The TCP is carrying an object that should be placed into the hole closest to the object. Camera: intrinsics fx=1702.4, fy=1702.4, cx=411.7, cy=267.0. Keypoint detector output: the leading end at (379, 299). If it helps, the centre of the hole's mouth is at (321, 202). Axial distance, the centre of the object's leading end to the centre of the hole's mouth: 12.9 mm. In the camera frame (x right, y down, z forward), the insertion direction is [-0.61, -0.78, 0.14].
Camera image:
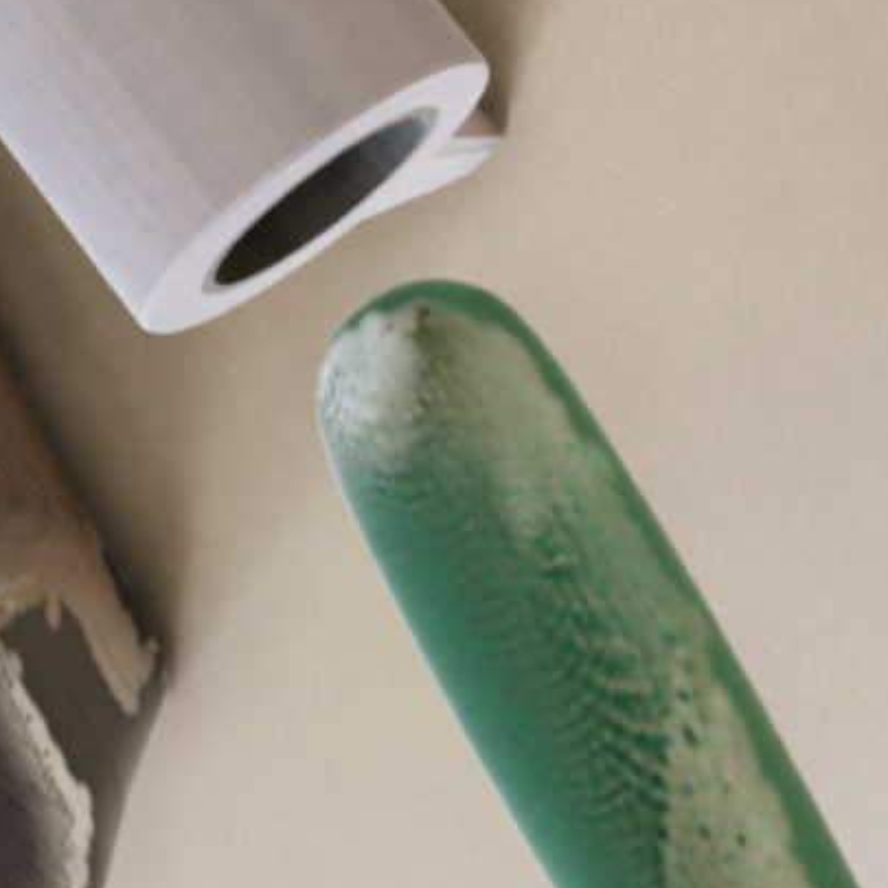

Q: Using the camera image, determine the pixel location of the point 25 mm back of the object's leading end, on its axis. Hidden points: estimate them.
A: (526, 557)
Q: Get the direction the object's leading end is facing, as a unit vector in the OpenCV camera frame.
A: [-0.48, -0.83, 0.27]
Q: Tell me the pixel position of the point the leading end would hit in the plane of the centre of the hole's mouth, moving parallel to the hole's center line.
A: (288, 182)
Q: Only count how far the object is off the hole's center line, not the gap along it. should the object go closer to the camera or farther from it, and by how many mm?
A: farther from the camera, 15.4 mm
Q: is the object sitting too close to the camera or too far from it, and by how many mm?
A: too close to the camera, 15.4 mm
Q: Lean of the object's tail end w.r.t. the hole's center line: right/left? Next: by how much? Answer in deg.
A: left, 8 deg
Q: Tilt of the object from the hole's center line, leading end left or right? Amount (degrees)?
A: right, 8 deg
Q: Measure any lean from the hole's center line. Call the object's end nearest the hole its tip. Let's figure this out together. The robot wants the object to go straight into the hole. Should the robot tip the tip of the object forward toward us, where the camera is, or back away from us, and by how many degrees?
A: Forward toward us, 8 degrees.
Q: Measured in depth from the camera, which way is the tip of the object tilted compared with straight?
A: Away from the camera
